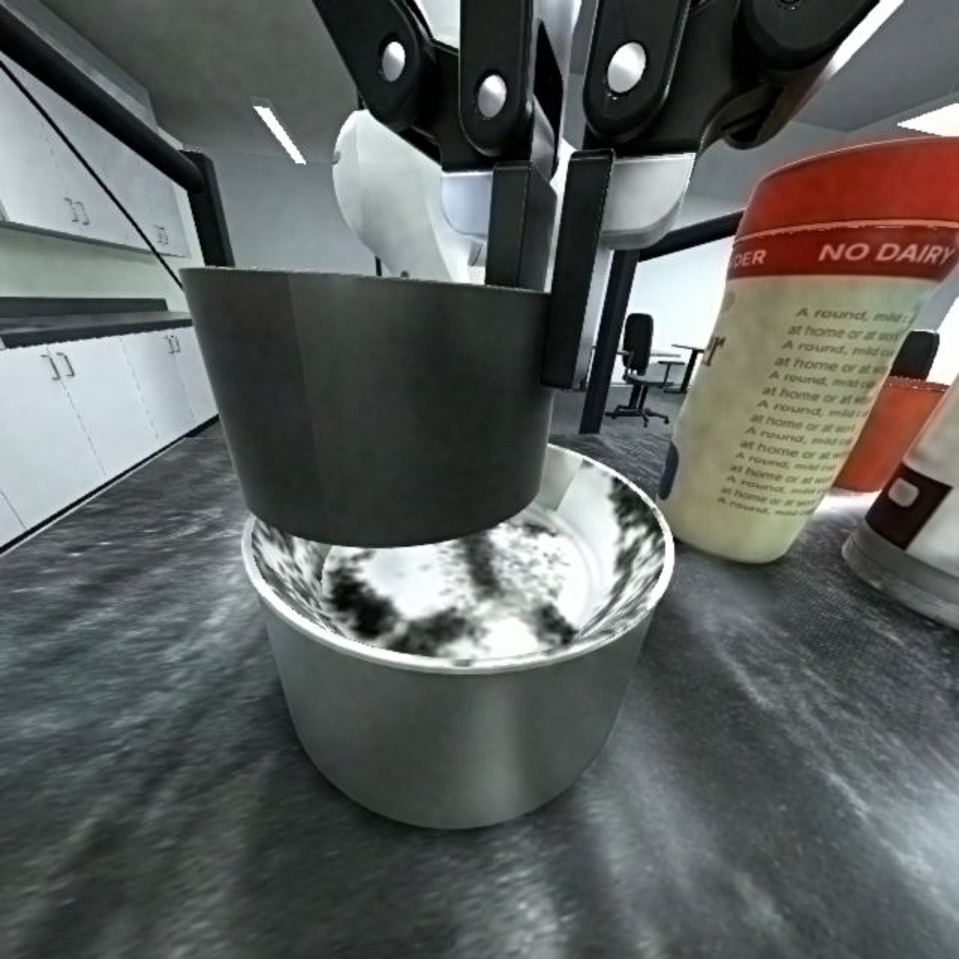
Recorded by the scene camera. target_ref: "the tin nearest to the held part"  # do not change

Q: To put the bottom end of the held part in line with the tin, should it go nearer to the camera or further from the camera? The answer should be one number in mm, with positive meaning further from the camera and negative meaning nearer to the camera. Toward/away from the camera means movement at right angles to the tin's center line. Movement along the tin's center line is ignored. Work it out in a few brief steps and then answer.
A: Bottom at (403, 462), tin at (465, 492)
Gap along the axis ≈ 6.4 mm
Pushed straight in, it lands at (404, 480)
Its miss has a component of 11.8 px further from the camera
Scale that way ≈ 1.46 px/mm
Offset = 11.8 / 1.46 = 8.1 mm
Final answer: -8.1
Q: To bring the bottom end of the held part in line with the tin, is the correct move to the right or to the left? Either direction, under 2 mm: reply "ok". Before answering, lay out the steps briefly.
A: Bottom at (403, 462), tin at (465, 492)
Gap along the axis ≈ 6.4 mm
Pushed straight in, it lands at (404, 480)
Its miss has a component of 61.0 px to the left
Scale that way ≈ 3.16 px/mm
Offset = 61.0 / 3.16 = 19.3 mm
Final answer: Right
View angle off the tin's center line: 61°
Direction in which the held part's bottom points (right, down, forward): [-0.05, 0.89, 0.45]
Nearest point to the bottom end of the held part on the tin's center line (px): (466, 473)
